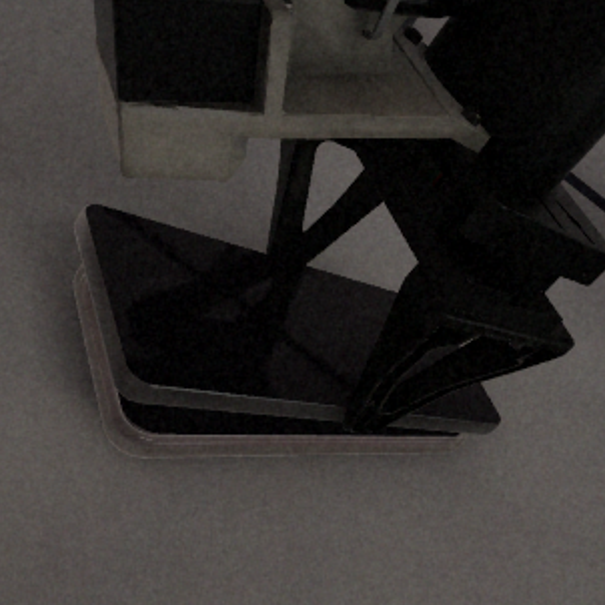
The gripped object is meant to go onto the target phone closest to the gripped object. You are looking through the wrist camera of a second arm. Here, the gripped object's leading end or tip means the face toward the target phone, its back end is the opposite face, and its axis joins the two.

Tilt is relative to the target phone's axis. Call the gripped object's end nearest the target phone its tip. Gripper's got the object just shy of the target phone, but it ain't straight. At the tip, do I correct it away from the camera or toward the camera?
Away
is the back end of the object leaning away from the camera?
yes
